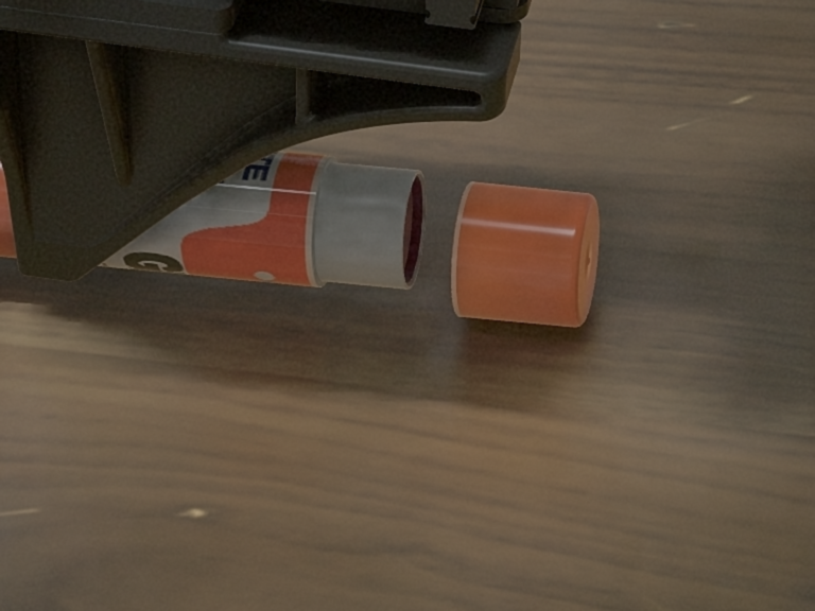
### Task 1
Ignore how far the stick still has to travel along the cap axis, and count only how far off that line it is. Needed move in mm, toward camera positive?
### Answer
-4 mm
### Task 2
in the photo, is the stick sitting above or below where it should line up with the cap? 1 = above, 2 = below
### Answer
1
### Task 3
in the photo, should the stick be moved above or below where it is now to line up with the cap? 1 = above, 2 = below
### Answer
2
